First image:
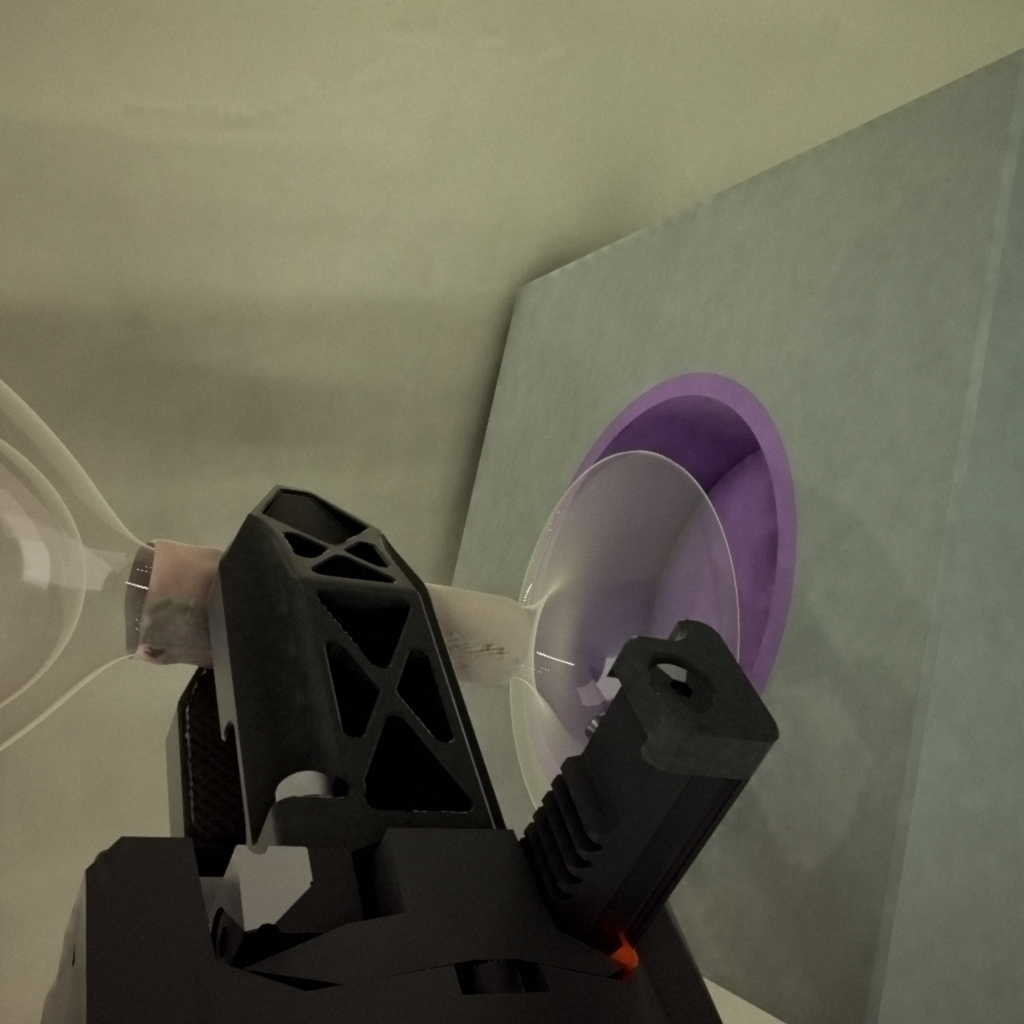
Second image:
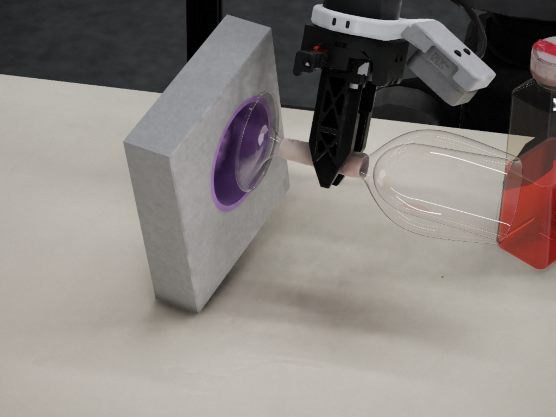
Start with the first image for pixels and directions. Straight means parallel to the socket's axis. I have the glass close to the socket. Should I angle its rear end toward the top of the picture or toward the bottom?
Top
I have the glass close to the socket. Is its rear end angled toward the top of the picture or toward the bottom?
Bottom
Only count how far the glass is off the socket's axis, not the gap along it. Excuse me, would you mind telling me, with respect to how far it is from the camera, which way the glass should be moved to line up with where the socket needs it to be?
Farther from the camera
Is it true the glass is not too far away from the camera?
Yes
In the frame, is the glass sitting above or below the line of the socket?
Below
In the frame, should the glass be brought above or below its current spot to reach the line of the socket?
Above
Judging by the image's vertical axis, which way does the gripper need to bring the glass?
Up
